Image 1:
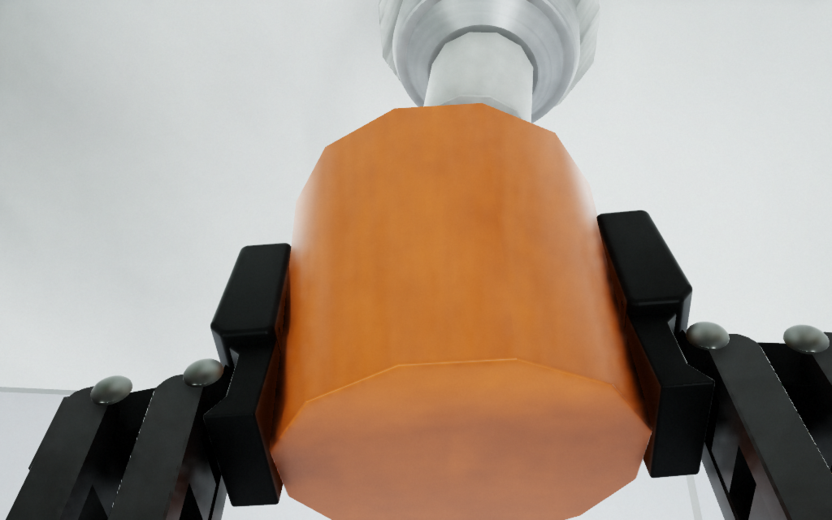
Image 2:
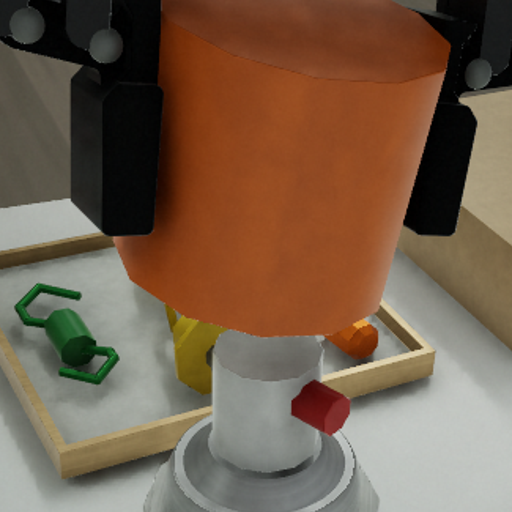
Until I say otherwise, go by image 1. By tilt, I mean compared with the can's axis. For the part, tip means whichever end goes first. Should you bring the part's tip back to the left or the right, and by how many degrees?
The right, 9°
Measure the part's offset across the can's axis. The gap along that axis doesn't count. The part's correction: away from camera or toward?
Toward the camera.
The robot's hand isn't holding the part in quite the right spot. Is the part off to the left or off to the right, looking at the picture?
It's off to the left.
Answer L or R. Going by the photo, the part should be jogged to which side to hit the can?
R
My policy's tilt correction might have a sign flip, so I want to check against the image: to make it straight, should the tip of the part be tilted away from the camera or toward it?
The tip should be tilted away from the camera.
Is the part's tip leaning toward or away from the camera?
It's leaning toward the camera.
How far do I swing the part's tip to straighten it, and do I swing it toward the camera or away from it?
2°, away from the camera
